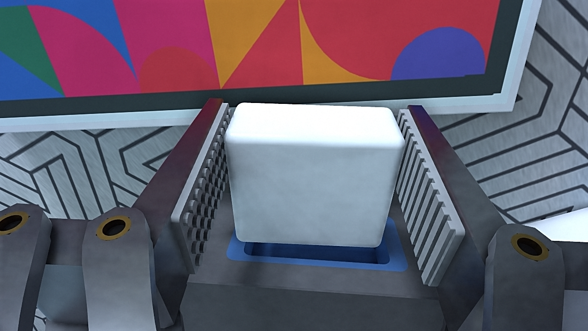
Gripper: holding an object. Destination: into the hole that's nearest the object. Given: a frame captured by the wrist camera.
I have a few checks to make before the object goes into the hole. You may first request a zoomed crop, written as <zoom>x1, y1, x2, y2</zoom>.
<zoom>120, 1, 450, 331</zoom>
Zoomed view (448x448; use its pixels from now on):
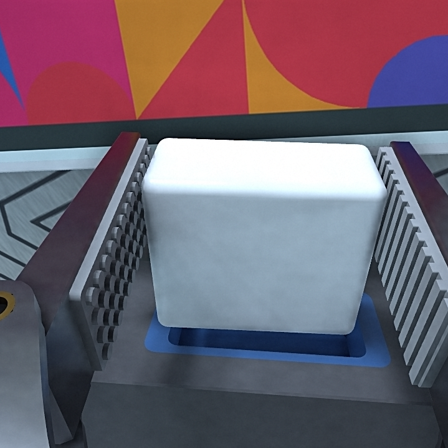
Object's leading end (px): (255, 302)
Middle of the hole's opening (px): (266, 318)
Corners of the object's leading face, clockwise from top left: (172, 272), (339, 279), (352, 338), (158, 329)
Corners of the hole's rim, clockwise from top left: (182, 286), (352, 296), (368, 358), (165, 344)
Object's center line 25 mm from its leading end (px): (258, 240)
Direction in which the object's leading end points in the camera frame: [-0.02, 0.81, 0.58]
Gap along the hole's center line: 8 mm
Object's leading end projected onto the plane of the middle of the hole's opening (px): (254, 322)
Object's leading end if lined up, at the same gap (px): (267, 299)

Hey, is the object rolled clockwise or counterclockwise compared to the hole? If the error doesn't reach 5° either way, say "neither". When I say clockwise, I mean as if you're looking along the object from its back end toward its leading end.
neither

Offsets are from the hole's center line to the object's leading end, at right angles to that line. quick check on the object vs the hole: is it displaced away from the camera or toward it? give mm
toward the camera, 2 mm

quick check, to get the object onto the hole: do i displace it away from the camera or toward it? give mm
away from the camera, 2 mm

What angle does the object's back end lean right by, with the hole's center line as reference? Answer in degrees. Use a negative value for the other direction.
-0.2

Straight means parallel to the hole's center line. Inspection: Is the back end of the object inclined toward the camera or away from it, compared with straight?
The back end is inclined 6.3° toward the camera.

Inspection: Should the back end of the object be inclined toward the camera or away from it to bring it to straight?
The back end should be inclined 6.3° away from the camera.
